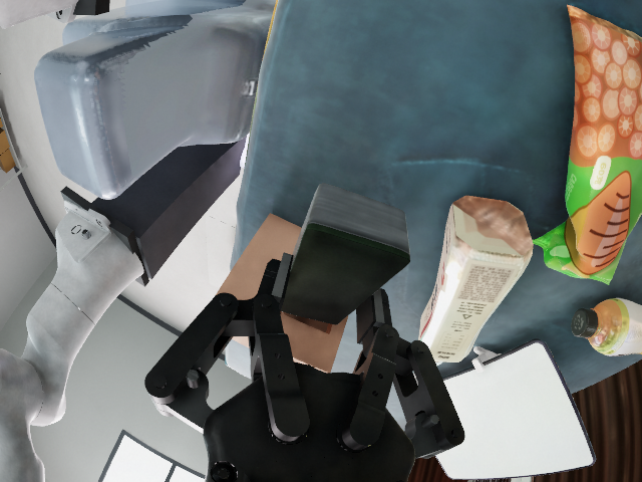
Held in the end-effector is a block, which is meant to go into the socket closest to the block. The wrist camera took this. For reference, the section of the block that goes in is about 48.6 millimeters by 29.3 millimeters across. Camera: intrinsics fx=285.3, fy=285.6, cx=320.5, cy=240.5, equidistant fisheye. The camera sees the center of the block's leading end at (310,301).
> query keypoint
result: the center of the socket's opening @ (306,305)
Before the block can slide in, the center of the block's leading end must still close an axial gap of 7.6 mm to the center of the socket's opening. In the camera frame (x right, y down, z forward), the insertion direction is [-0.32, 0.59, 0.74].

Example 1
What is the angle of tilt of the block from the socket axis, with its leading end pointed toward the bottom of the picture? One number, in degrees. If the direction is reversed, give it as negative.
-7
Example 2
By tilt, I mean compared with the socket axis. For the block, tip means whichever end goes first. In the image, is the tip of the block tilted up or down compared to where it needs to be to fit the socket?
up
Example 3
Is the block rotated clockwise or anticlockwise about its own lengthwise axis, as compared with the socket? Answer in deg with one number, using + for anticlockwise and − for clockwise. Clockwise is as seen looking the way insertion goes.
10
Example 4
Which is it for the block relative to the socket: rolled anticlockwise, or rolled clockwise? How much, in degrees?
10° anticlockwise
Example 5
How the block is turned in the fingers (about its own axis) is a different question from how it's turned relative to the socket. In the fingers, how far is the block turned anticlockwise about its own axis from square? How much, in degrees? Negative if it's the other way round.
-1
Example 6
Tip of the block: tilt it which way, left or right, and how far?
4° to the left
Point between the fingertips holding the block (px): (326,281)
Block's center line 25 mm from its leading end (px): (318,289)
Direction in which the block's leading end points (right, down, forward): [-0.26, 0.51, 0.82]
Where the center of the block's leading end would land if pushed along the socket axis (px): (307,305)
